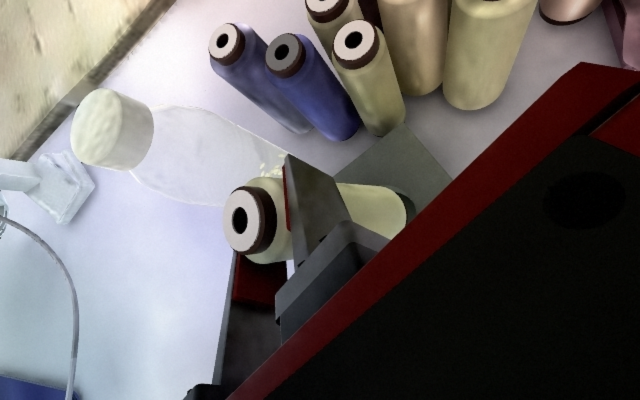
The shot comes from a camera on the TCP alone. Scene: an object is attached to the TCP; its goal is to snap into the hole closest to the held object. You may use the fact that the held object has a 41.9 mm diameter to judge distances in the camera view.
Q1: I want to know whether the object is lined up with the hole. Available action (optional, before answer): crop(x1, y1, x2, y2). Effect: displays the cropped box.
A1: crop(200, 70, 510, 380)
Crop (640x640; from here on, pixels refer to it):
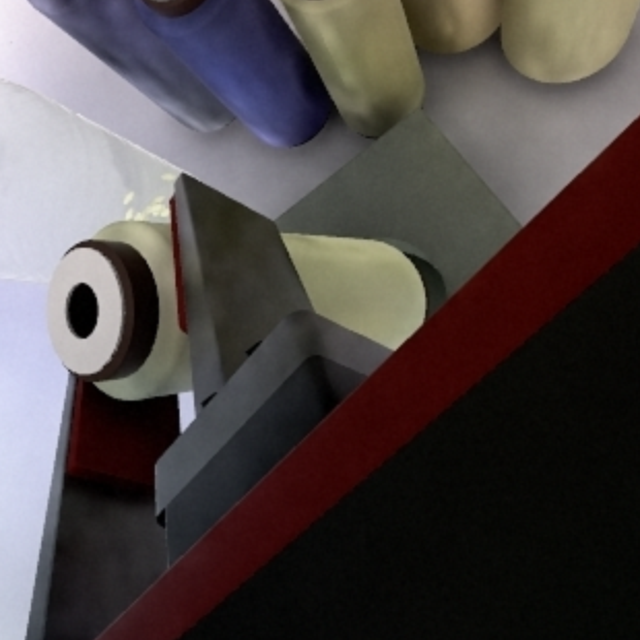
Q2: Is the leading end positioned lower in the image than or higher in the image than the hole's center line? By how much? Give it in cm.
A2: lower, 0.05 cm
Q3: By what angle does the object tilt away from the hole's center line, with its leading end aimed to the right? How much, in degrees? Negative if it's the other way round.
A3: 17
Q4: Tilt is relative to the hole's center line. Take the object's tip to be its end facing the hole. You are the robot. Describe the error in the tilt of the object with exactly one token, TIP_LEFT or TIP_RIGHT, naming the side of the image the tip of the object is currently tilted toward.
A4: TIP_RIGHT
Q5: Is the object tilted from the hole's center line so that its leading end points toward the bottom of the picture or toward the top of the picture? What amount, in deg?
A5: up, 4 deg
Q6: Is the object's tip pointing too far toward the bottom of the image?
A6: No
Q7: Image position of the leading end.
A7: (375, 301)
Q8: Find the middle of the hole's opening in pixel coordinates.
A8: (378, 302)
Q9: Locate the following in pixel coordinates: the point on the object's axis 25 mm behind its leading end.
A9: (338, 302)
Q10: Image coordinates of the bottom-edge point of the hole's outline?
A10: (380, 368)
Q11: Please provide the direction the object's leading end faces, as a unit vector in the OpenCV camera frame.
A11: [0.63, 0.03, 0.77]
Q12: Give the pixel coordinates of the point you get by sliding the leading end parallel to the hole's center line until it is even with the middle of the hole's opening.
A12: (379, 303)
